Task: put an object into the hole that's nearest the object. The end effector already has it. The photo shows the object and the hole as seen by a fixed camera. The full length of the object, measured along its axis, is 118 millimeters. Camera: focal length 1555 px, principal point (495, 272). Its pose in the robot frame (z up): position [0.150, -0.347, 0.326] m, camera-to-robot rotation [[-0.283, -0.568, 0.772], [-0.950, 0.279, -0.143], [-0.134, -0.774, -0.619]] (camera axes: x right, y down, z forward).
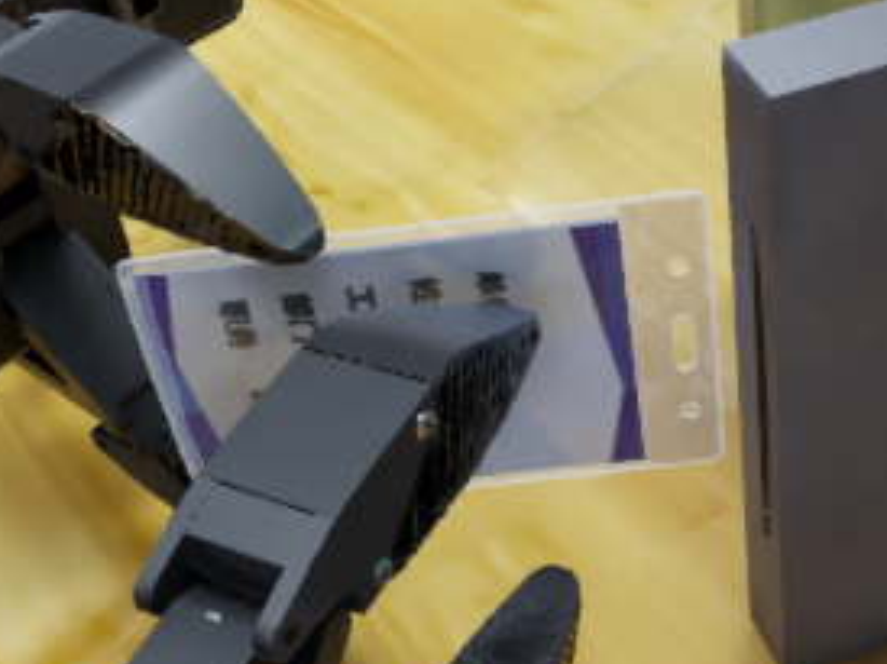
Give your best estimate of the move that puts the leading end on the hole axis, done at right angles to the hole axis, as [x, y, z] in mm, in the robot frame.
[-1.7, 0.0, -19.8]
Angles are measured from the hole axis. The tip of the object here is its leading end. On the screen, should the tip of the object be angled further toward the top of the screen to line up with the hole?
Yes
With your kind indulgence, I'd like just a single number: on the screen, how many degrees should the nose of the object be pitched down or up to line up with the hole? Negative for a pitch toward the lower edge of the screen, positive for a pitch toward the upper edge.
+11°
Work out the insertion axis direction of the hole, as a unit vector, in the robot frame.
[0.00, -1.00, 0.00]
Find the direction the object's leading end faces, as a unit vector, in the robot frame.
[-0.27, -0.96, 0.00]
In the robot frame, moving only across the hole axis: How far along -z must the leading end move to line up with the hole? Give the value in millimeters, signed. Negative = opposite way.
+19.8
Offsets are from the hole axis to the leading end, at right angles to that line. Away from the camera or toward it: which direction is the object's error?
Toward the camera.
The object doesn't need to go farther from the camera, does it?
Yes, it does.
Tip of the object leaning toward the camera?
Yes
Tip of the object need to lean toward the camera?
No
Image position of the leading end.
(717, 336)
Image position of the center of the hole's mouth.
(762, 398)
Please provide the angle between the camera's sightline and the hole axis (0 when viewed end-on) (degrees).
74°
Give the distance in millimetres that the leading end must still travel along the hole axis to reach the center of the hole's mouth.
8.8 mm
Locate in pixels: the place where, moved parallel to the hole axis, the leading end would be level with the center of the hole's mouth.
(756, 324)
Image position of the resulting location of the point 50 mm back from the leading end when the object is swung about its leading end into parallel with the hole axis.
(487, 406)
